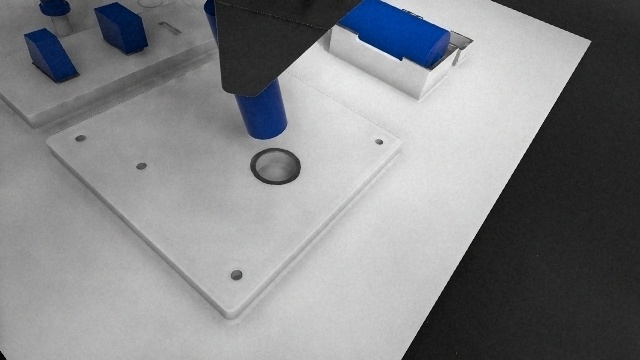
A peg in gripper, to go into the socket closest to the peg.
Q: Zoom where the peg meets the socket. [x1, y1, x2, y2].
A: [220, 70, 360, 210]
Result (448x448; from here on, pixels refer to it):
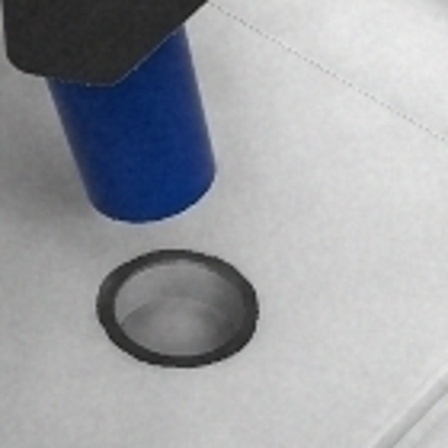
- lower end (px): (151,177)
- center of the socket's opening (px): (180,306)
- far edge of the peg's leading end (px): (152,132)
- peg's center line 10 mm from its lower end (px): (132,114)
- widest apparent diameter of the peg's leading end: 133 px
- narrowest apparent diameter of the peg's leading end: 90 px
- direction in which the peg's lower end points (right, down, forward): [0.10, 0.61, 0.79]
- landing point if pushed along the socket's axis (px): (148,282)
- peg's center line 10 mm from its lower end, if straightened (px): (152,111)
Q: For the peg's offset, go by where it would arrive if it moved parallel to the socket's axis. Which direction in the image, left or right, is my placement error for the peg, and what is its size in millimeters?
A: Left, 4.2 mm
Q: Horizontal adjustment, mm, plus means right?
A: 4.2 mm
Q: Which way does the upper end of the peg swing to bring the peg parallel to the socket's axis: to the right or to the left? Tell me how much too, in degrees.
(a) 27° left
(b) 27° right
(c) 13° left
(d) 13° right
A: d
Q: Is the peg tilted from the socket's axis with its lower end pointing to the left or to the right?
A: right
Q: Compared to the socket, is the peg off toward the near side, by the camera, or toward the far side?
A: Toward the far side, 4.1 mm.
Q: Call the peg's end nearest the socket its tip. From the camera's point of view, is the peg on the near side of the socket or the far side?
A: The far side.
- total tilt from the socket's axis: 13°
